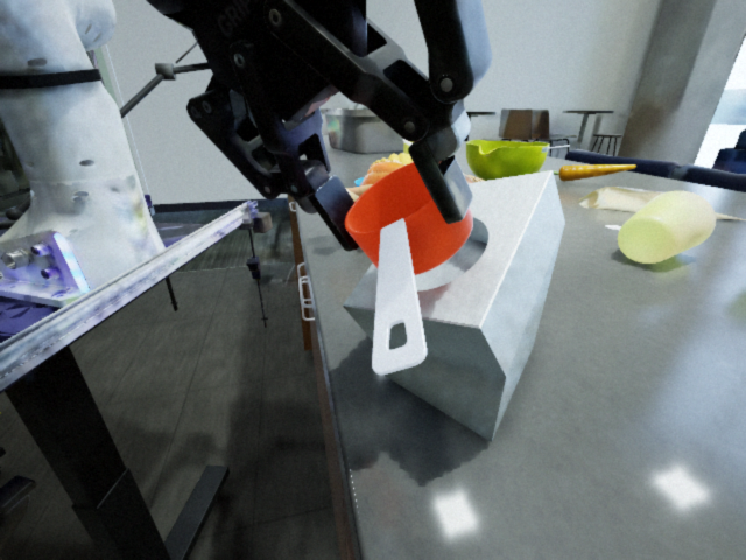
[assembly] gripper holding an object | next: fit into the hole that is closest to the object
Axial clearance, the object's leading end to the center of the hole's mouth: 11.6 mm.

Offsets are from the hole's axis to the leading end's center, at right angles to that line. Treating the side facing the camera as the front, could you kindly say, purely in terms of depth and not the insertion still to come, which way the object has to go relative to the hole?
Toward the back
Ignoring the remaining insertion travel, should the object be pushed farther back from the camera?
Yes.
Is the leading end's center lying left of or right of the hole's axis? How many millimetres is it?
3.1 mm left
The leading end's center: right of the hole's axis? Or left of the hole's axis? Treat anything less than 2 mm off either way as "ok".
Left
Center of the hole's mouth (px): [434, 250]
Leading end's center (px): [423, 242]
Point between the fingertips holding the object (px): [408, 235]
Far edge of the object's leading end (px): [412, 222]
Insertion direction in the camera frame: [0.49, 0.68, 0.55]
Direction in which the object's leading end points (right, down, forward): [0.50, 0.68, 0.53]
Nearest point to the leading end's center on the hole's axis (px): [426, 235]
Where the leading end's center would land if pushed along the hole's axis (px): [432, 257]
